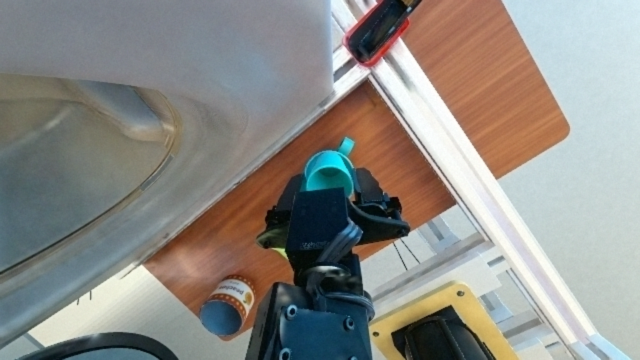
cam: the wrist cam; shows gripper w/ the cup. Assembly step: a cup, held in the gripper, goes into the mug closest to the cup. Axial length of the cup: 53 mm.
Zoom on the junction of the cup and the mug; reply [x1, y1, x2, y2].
[260, 100, 410, 250]
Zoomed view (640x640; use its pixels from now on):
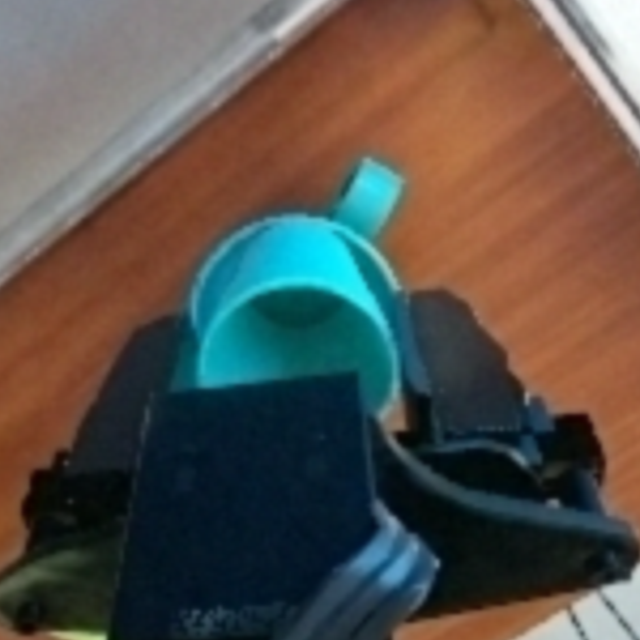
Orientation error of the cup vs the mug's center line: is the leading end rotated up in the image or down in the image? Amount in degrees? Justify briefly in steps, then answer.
Leading end at (297, 276)
50 mm back along its center line: (297, 367)
If it were straight, that would be at (288, 317)
The difference has a component of 50.7 px down in the image
At about 4.71 px/mm, that's 50.7 / 4.71 = 10.8 mm
Its tail end leans asin(10.8 / 50) = 12° that way, so its leading end points up in the image
So: Up, 12°
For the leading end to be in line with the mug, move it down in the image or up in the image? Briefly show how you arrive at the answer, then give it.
Leading end at (297, 276), mug at (294, 325)
Gap along the axis ≈ 5.7 mm
Pushed straight in, it lands at (298, 272)
Its miss has a component of 52.9 px up in the image
Scale that way ≈ 3.68 px/mm
Offset = 52.9 / 3.68 = 14.4 mm
So: Down
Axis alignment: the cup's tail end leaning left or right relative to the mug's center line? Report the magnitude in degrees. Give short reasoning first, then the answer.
Leading end at (297, 276)
50 mm back along its center line: (297, 367)
If it were straight, that would be at (288, 317)
The difference has a component of 9.4 px right
At about 4.86 px/mm, that's 9.4 / 4.86 = 1.9 mm
Its tail end leans asin(1.9 / 50) = 2° that way, so its leading end points left
So: Right, 2°
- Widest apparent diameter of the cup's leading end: 116 px
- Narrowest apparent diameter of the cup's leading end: 107 px
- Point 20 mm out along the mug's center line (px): (291, 343)
